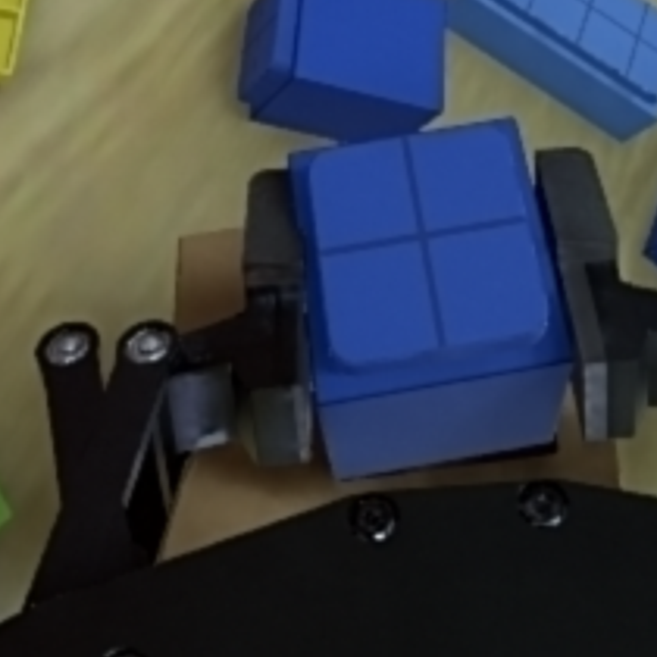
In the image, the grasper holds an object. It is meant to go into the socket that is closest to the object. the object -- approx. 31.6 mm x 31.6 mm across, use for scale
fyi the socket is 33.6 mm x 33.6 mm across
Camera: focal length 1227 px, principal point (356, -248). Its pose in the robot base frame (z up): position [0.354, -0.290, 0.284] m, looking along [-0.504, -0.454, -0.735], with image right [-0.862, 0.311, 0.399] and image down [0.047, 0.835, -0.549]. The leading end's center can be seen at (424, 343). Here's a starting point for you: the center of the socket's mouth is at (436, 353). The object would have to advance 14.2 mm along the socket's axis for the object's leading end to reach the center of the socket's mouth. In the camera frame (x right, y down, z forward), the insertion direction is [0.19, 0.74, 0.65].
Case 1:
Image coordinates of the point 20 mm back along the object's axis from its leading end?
(423, 298)

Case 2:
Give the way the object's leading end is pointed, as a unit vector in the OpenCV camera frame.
[0.05, 0.66, 0.75]

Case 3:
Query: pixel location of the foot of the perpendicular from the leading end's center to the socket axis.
(422, 314)

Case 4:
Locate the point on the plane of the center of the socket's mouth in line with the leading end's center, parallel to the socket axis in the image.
(438, 381)

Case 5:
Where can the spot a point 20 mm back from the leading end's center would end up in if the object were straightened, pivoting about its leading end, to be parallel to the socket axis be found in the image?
(403, 282)

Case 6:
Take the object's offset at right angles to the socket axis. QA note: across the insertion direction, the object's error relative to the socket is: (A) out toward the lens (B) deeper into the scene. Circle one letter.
A

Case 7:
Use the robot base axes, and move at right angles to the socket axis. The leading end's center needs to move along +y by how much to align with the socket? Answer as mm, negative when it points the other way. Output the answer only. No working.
-3.9

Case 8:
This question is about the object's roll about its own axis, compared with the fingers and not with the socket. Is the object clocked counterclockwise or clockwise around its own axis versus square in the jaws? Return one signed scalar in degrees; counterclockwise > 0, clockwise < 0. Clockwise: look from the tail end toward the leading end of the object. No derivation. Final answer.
5.1

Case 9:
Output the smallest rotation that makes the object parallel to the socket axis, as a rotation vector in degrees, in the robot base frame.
[9, 5, -2]

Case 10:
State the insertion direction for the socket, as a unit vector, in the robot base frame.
[-0.45, 0.38, -0.81]

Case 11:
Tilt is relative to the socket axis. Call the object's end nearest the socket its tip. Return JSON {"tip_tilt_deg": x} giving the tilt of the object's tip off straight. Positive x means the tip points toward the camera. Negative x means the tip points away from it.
{"tip_tilt_deg": -9.0}

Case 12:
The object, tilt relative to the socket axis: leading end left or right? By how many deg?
5.6° left

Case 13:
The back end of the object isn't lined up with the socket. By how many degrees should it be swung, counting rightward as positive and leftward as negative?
-5.6°

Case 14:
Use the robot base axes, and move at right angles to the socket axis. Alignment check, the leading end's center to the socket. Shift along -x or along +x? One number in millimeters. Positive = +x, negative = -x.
-1.7

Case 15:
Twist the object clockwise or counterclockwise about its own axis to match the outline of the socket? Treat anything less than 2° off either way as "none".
Clockwise

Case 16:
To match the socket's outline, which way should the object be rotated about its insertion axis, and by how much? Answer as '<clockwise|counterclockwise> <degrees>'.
clockwise 4.6
